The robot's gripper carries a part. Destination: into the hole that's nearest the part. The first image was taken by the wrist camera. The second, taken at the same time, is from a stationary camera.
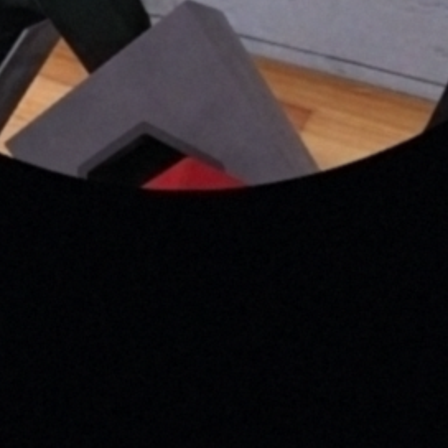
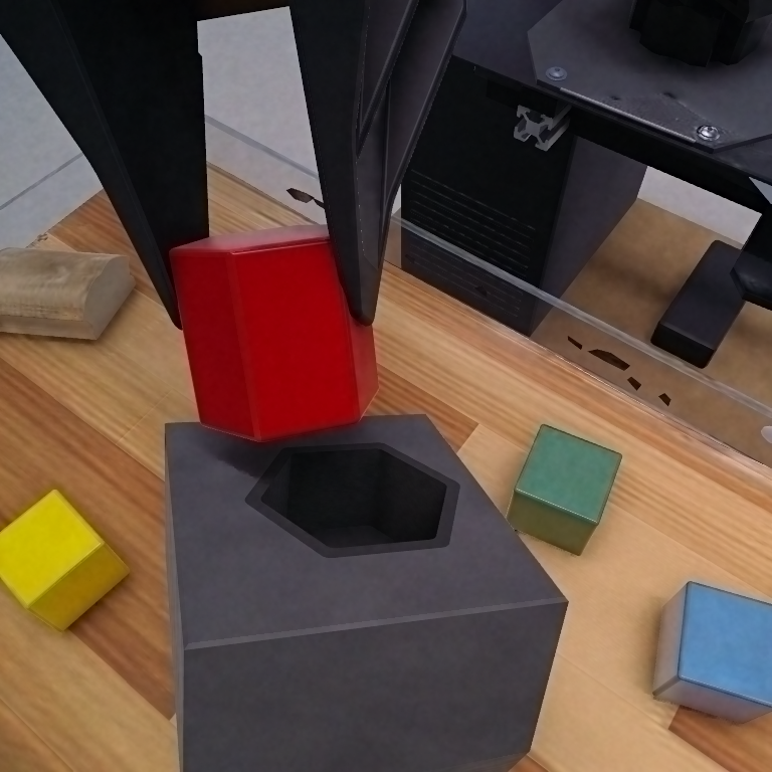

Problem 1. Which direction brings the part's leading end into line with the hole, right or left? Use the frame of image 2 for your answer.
Right

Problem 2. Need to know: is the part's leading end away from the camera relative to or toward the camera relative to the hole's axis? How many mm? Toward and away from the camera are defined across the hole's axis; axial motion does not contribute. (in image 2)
Away, 7.2 mm

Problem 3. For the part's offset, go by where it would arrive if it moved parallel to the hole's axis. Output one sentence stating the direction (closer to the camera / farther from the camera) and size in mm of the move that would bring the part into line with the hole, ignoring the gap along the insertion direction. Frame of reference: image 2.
Move it 7.2 mm closer to the camera.

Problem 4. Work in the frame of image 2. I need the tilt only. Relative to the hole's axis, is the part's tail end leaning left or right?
Left

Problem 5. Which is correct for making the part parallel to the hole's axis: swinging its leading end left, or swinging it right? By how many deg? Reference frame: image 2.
Left, 12°

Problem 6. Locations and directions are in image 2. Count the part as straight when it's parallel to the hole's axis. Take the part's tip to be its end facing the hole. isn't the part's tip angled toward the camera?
yes

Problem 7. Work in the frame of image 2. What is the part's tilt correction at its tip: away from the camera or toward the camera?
The tip needs 7° away from the camera.
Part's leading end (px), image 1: (194, 234)
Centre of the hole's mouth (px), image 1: (151, 209)
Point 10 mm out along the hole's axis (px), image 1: (139, 217)
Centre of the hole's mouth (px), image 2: (358, 492)
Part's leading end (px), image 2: (293, 409)
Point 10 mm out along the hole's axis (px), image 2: (362, 455)
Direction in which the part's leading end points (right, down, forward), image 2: [0.10, 0.95, 0.30]
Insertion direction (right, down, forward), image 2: [-0.11, 0.91, 0.40]
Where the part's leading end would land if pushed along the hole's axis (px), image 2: (289, 471)
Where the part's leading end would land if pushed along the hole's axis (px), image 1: (209, 218)

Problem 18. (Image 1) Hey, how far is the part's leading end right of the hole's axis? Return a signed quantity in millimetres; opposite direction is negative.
18.2

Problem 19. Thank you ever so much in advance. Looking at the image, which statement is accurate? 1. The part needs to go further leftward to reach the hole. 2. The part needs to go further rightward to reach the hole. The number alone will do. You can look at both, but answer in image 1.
1
